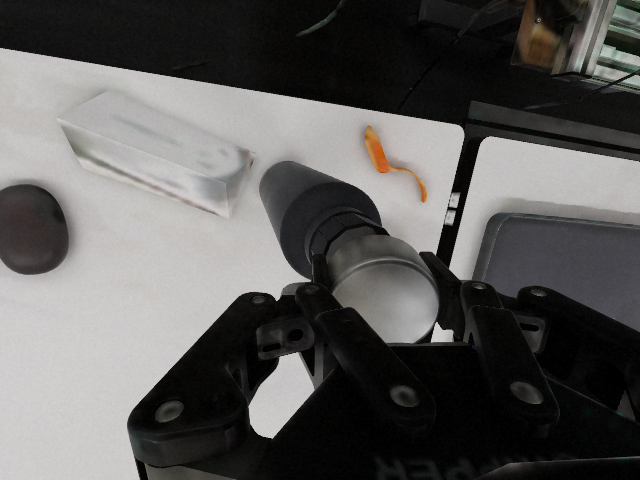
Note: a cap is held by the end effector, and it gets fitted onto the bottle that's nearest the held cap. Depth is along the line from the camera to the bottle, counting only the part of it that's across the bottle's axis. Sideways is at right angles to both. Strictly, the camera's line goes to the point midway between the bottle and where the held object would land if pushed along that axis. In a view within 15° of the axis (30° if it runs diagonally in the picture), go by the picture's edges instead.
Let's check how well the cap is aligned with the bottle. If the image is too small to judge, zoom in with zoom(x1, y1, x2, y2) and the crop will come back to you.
zoom(240, 200, 430, 390)
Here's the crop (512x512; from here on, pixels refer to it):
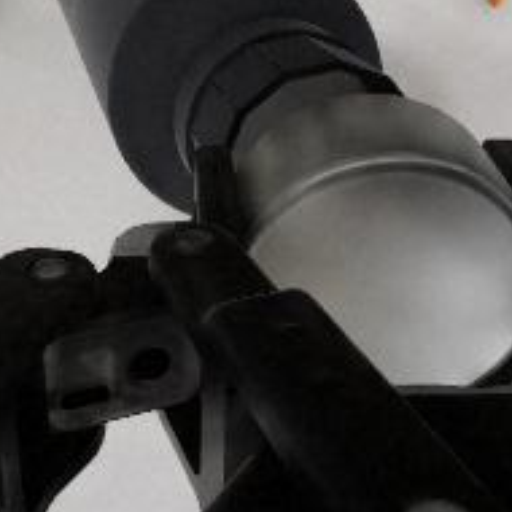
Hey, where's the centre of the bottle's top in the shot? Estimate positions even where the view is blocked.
(324, 168)
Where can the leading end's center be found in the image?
(361, 220)
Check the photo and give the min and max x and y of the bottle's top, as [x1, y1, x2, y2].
[216, 62, 425, 268]
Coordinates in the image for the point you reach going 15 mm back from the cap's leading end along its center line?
(375, 266)
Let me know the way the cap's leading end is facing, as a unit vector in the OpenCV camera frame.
[-0.01, -0.39, 0.92]
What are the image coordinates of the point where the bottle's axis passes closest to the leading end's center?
(357, 202)
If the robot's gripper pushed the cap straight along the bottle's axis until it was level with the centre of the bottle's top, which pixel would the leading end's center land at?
(327, 186)
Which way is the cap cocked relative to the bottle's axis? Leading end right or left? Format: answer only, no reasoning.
right
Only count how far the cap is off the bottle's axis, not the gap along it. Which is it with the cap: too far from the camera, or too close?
Too far from the camera, 3.4 mm.
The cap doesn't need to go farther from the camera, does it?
No, it doesn't.
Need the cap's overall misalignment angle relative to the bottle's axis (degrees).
15
